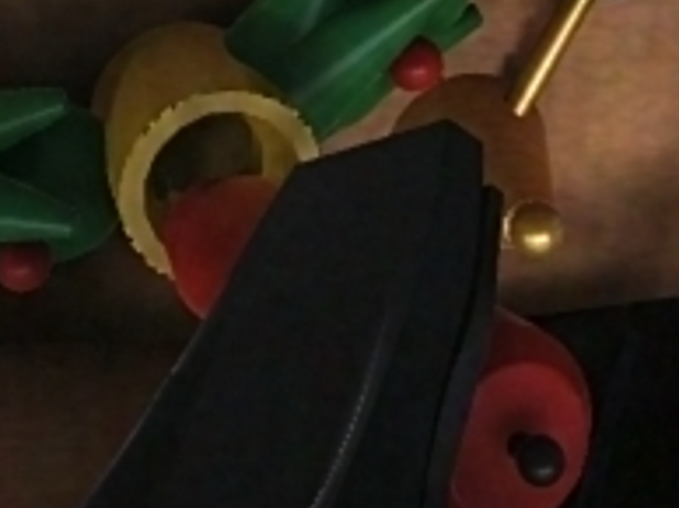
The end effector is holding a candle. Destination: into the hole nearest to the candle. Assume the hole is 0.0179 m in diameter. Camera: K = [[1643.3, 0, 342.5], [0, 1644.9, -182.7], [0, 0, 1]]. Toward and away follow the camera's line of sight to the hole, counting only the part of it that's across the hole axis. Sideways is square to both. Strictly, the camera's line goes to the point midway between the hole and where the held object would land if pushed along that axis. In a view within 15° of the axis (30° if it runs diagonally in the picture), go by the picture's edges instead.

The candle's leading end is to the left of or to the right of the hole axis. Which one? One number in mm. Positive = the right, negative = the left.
-3.2
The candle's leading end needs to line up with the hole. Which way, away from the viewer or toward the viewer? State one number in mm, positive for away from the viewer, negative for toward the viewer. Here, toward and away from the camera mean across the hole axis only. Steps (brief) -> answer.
Leading end at (212, 229), hole at (224, 189)
Gap along the axis ≈ 3.7 mm
Pushed straight in, it lands at (205, 216)
Its miss has a component of 14.7 px away from the viewer
Scale that way ≈ 8.03 px/mm
Offset = 14.7 / 8.03 = 1.8 mm
Answer: -1.8
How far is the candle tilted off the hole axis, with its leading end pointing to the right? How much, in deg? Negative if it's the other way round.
-11
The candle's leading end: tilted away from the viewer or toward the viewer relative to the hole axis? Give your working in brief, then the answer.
Leading end at (212, 229)
50 mm back along its center line: (401, 363)
If it were straight, that would be at (327, 468)
The difference has a component of 46.3 px toward the viewer
At about 10.48 px/mm, that's 46.3 / 10.48 = 4.4 mm
Its rear end leans asin(4.4 / 50) = 5° that way, so its leading end points away from the viewer
Answer: Away
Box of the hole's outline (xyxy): [144, 112, 302, 265]
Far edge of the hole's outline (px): (257, 255)
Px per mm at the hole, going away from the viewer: 8.0
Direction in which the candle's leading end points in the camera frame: [-0.39, 0.00, 0.92]
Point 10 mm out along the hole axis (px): (242, 224)
